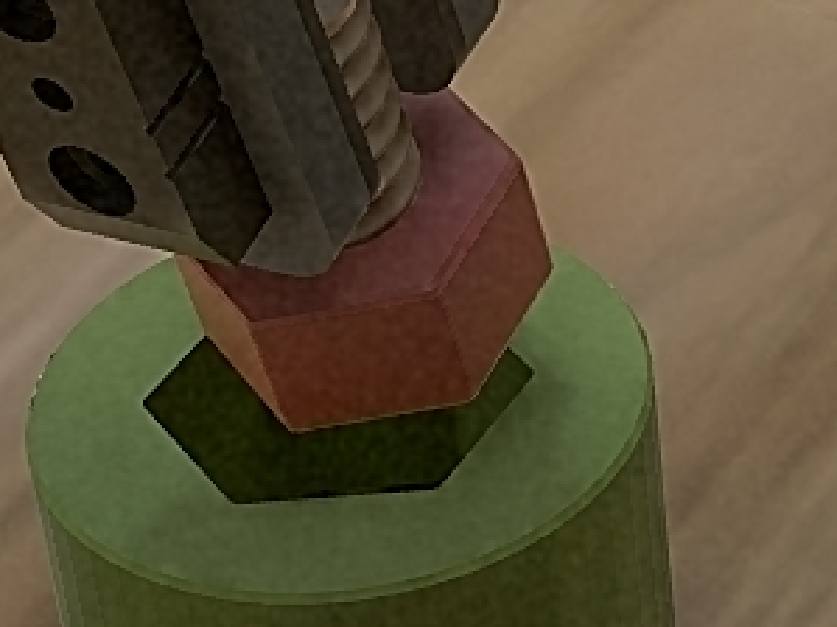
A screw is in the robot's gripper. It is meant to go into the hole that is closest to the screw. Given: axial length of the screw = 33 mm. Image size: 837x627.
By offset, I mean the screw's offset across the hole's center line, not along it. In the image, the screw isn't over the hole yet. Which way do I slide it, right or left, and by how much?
Left, 3.9 mm

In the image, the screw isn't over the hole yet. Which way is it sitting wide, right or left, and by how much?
Right, 3.9 mm

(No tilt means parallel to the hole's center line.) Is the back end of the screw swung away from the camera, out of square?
No

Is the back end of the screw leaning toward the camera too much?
Yes

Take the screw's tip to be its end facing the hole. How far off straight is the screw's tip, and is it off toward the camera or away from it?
10.0°, away from the camera

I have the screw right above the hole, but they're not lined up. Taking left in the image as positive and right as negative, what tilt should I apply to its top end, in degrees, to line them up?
-8.1°

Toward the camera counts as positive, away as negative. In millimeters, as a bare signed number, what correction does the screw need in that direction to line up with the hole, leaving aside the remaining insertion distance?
1.0

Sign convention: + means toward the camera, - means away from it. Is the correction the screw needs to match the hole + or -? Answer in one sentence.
The correction is +.
